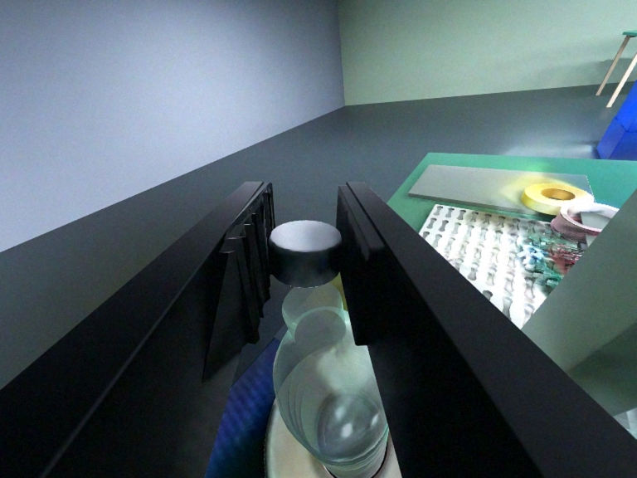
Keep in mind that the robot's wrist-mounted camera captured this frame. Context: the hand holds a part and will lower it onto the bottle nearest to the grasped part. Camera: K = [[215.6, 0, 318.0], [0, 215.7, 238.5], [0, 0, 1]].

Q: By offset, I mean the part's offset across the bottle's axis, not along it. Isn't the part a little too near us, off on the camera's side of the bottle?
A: No
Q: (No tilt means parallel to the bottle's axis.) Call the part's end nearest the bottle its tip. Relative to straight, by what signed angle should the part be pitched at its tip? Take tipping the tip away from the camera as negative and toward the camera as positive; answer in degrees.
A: -9°
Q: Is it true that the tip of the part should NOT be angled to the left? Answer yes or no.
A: yes
